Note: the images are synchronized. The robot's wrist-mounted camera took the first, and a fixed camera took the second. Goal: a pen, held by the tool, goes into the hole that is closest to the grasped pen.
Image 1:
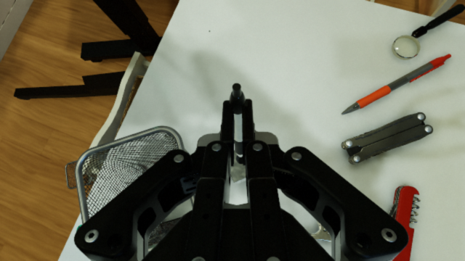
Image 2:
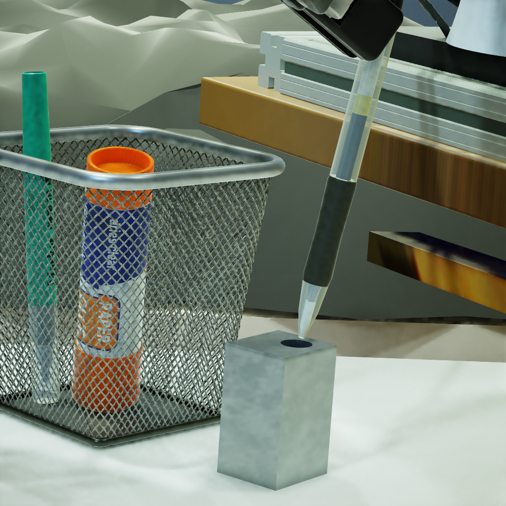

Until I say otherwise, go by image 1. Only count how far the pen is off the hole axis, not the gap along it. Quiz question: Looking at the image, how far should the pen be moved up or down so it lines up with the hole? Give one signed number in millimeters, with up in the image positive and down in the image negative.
-2.3 mm
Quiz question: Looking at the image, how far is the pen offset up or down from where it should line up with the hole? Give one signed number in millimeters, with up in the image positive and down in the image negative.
+2.3 mm
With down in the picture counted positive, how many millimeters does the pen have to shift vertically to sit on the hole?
2.3 mm
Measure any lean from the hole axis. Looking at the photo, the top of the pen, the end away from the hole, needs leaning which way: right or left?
left
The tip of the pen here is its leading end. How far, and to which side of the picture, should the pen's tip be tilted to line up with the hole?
5° to the right
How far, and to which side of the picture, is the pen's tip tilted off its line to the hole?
5° to the left
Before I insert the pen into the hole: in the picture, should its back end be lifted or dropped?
Dropped
